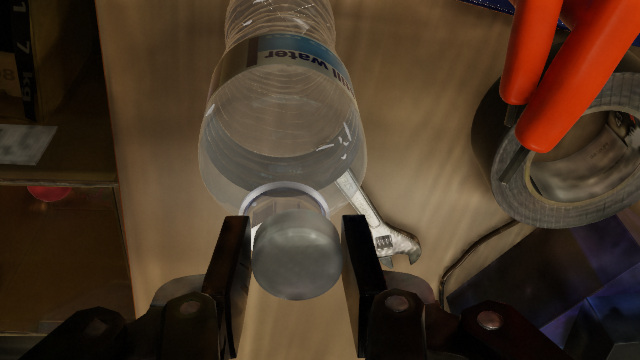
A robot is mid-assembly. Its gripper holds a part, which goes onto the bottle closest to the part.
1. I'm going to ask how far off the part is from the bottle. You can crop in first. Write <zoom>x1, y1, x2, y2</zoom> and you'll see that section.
<zoom>210, 140, 400, 330</zoom>
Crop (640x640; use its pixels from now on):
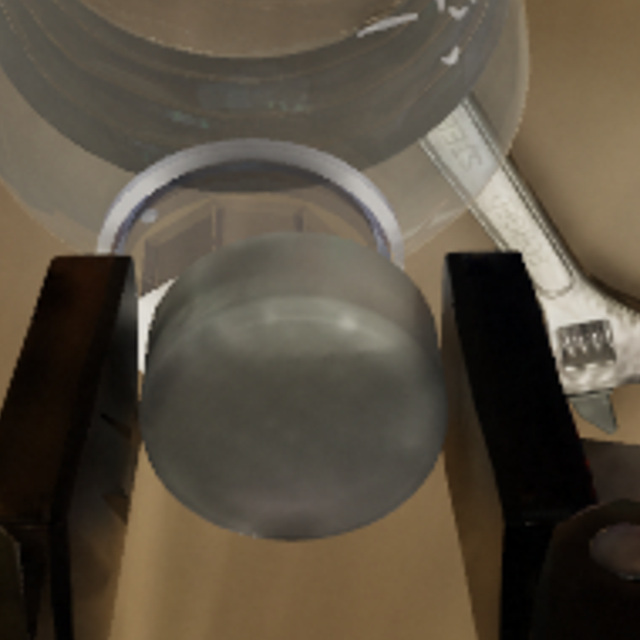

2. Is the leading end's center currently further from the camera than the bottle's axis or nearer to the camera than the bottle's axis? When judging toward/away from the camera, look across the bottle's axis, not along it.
nearer

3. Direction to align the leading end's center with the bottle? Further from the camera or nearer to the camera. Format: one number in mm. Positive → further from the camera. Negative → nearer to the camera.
1.8

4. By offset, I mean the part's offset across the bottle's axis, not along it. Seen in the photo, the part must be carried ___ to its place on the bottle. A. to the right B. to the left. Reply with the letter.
B

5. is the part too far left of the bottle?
no

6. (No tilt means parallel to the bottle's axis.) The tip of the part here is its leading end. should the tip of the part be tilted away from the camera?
no

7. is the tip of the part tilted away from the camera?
yes
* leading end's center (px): (293, 353)
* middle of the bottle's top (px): (247, 341)
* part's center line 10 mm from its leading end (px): (292, 429)
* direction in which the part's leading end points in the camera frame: [-0.04, -0.53, 0.85]
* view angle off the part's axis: 39 degrees
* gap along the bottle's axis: 3.4 mm
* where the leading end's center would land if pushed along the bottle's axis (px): (292, 327)
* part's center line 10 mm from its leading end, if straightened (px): (294, 439)
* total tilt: 7 degrees
